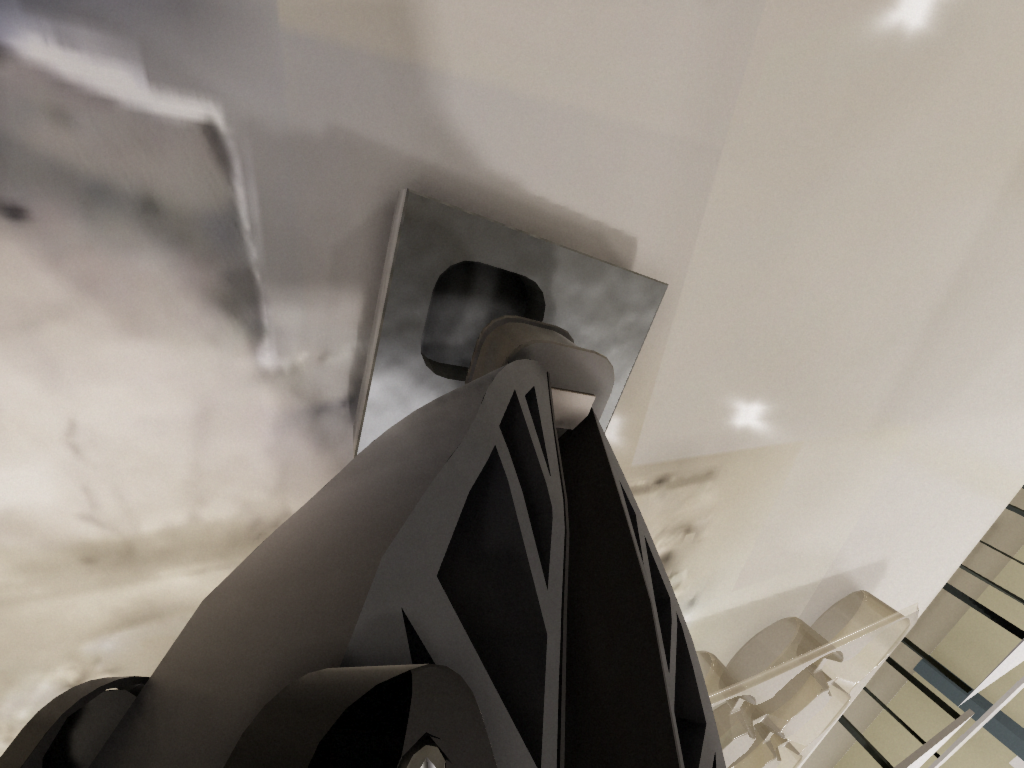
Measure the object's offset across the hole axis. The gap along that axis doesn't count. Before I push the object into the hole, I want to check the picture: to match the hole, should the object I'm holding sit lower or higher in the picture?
higher
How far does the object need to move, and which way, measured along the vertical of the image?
8.6 mm toward the top
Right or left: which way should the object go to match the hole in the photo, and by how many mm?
Left, 5.5 mm
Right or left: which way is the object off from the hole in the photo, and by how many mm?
Right, 5.5 mm
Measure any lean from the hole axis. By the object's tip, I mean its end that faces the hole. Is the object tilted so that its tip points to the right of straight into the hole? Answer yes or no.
yes
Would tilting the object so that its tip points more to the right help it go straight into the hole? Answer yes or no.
no
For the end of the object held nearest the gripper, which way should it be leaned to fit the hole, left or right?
right
